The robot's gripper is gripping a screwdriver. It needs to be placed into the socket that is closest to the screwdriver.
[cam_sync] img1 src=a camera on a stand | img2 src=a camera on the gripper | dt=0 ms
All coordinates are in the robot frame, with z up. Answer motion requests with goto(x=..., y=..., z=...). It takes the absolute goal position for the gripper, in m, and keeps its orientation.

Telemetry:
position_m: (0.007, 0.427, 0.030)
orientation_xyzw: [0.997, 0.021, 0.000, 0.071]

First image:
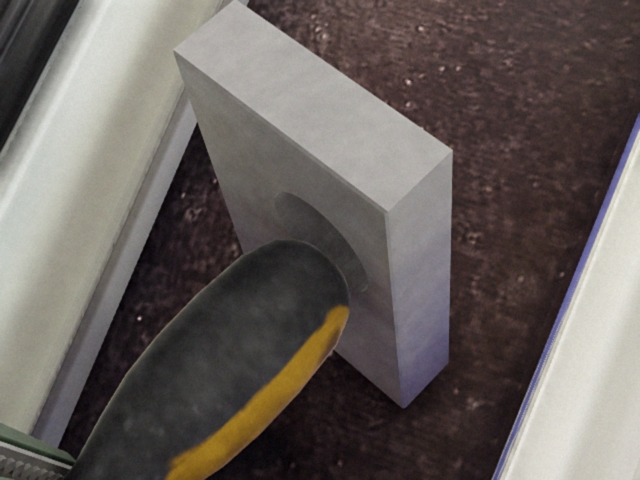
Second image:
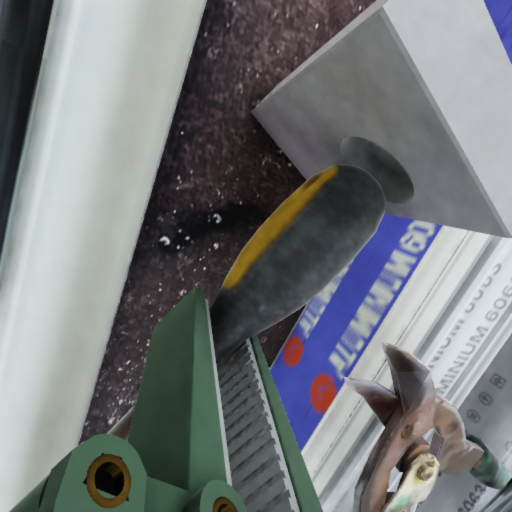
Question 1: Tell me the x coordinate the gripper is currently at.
0.007
